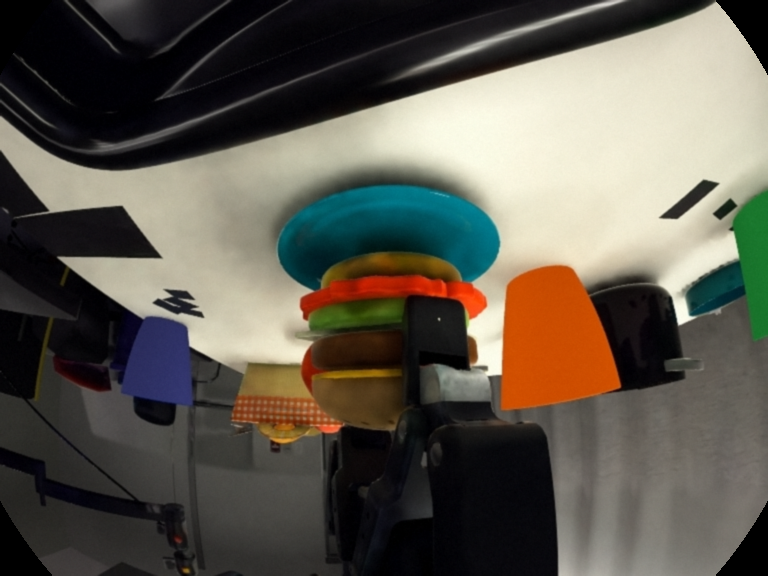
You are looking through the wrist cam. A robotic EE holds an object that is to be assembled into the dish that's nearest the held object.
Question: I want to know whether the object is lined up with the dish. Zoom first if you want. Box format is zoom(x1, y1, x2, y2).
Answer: zoom(240, 60, 670, 490)
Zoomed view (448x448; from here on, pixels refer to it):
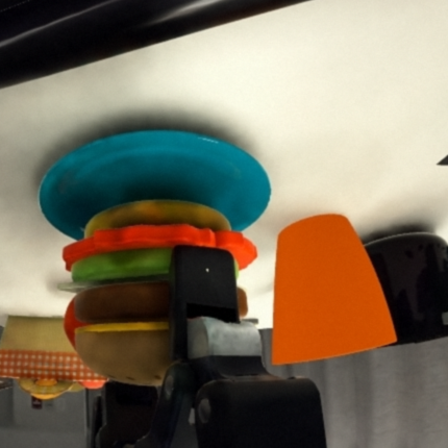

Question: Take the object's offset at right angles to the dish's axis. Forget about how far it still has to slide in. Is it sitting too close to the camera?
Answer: No

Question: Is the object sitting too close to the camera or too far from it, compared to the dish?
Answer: Too far

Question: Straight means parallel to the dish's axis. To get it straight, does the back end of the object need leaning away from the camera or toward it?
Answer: Toward the camera

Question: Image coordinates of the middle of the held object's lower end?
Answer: (157, 226)

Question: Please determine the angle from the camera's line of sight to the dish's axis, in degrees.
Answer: 62°

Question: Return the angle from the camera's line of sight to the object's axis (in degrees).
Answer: 69°

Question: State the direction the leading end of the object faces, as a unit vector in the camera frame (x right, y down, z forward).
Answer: [-0.02, -0.95, 0.32]

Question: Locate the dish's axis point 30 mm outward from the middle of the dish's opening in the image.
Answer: (159, 280)

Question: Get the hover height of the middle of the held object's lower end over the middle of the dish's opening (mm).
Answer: 5 mm

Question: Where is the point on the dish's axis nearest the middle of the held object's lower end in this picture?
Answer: (156, 222)

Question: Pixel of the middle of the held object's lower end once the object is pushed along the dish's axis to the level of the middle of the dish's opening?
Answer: (157, 216)
